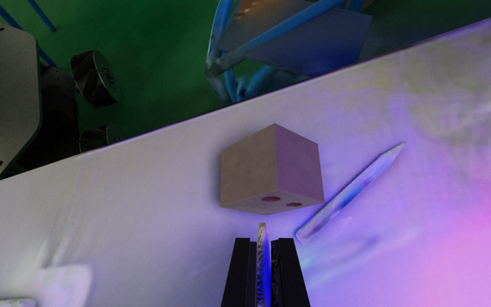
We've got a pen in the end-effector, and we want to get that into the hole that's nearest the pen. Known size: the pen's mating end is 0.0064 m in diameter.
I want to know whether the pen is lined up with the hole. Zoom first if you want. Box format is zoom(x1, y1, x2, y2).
zoom(200, 167, 340, 307)
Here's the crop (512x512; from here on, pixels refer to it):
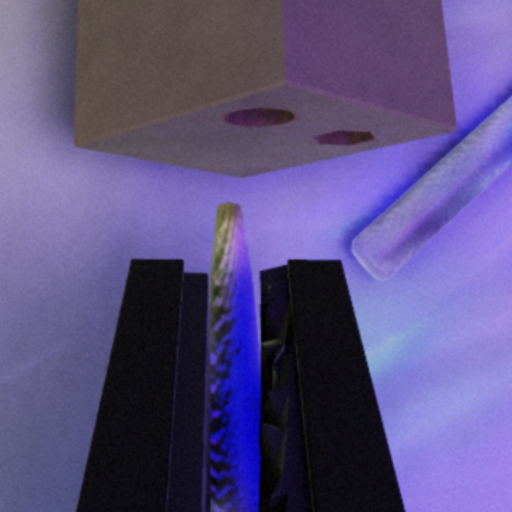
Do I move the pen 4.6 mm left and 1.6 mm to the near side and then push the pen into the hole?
No. That move goes the wrong way. Shift the pen 4.6 mm right and 1.6 mm to the near side. Then push it straight in.
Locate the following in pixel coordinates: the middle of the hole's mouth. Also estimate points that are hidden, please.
(259, 117)
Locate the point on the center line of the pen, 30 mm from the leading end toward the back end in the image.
(236, 445)
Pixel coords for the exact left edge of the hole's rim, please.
(223, 118)
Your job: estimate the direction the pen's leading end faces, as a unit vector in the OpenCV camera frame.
[-0.01, -0.93, 0.38]
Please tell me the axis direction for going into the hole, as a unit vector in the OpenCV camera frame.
[-0.01, -0.91, 0.41]
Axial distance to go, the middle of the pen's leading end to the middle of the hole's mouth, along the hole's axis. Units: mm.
11.2 mm
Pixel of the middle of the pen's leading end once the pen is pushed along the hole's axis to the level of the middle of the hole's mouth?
(226, 121)
